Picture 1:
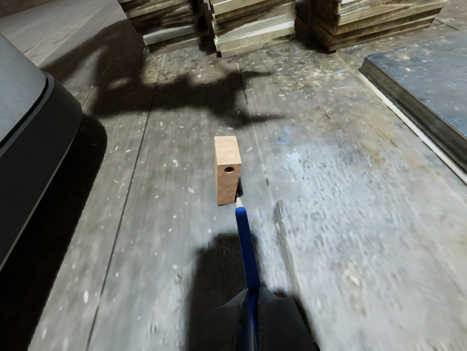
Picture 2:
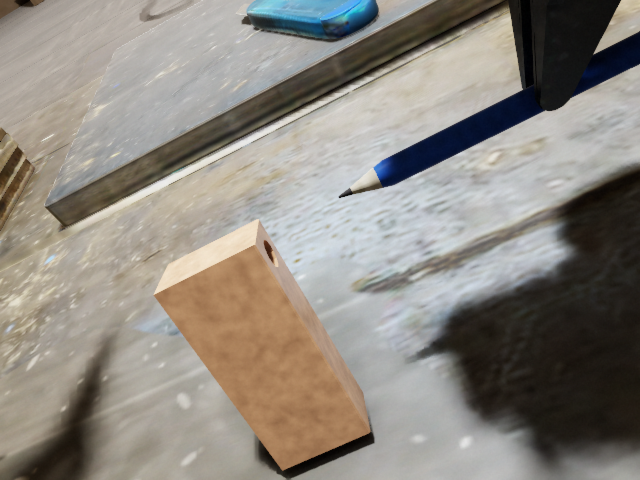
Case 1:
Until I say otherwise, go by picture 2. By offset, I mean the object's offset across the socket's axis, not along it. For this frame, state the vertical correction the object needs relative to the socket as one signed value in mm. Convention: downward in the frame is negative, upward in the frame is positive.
-6 mm
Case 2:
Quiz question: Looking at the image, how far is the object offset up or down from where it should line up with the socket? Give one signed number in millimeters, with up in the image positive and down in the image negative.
+6 mm
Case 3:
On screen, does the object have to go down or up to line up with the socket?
Down
